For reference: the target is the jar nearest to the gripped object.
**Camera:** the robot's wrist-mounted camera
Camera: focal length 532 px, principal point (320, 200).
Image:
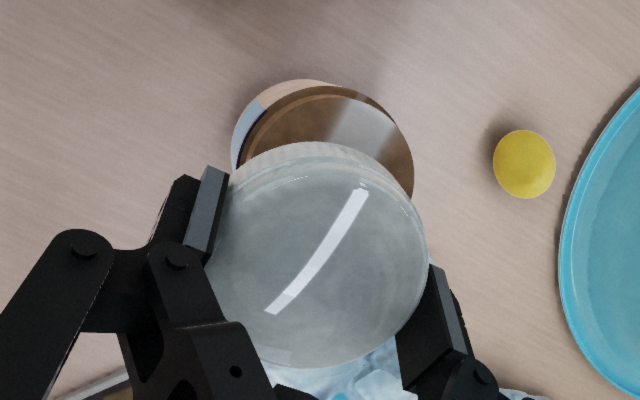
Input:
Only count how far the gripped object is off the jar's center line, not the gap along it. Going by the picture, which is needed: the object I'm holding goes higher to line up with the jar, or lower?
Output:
higher
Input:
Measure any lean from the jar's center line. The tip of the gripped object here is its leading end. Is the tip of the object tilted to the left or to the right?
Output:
The tip is tilted to the right.
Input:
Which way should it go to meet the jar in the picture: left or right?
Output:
Right
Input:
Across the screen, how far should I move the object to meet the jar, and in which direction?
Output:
12 mm to the right
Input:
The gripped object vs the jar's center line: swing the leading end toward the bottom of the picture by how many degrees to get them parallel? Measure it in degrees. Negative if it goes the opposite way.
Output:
8
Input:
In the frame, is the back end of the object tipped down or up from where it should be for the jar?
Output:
down
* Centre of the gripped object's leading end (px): (309, 242)
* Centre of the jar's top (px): (333, 184)
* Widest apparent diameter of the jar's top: 173 px
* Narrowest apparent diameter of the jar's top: 162 px
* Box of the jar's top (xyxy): [246, 97, 414, 264]
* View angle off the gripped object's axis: 29 deg
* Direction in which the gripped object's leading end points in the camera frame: [-0.13, -0.40, 0.91]
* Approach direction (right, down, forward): [-0.20, -0.26, 0.94]
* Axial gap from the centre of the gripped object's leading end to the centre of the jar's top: 19 mm
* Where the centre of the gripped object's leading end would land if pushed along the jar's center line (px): (300, 225)
